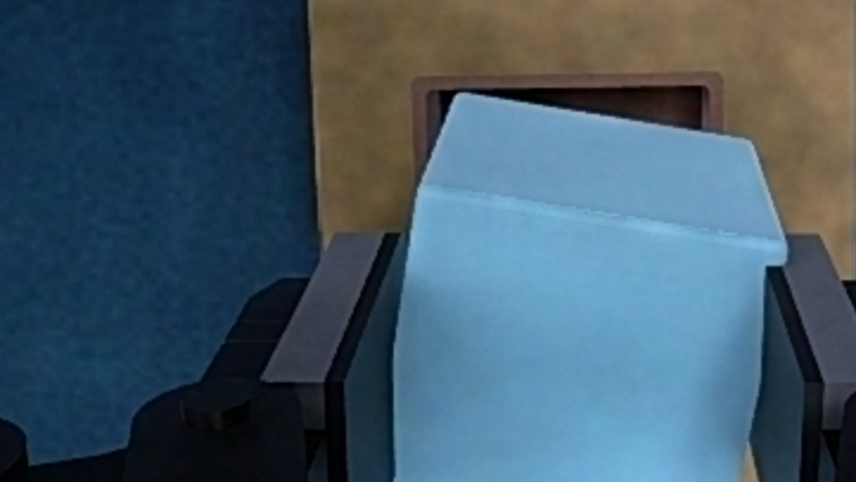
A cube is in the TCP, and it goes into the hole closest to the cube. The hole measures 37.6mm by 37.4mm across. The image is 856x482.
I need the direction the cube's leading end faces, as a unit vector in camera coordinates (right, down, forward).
[-0.02, -0.24, 0.97]

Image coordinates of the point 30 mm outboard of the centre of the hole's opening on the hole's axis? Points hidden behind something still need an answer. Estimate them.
(564, 291)

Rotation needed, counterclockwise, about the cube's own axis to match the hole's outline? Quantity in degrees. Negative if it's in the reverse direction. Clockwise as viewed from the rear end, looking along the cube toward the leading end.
10.6

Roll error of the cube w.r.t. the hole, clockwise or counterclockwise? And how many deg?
10.6° clockwise

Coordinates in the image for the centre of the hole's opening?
(570, 225)

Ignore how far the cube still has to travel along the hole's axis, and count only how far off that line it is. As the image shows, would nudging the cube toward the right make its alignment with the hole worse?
Yes

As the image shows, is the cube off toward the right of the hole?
Yes

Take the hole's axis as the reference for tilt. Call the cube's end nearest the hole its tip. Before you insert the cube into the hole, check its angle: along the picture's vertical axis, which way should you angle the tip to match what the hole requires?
Down

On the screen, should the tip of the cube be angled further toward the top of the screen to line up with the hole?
No

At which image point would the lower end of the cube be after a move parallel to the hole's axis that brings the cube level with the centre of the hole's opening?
(583, 214)

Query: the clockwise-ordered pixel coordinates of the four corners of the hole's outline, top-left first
(424, 89), (710, 85), (711, 356), (434, 361)

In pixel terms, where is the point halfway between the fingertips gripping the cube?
(577, 344)

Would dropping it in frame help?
Yes

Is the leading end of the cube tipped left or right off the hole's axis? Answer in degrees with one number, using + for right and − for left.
0.0

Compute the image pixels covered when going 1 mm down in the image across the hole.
7.3

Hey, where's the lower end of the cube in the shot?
(580, 253)

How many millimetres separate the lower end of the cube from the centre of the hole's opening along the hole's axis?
Unclear from nearly end-on: about 5 to 26 mm. A look from the side would help.
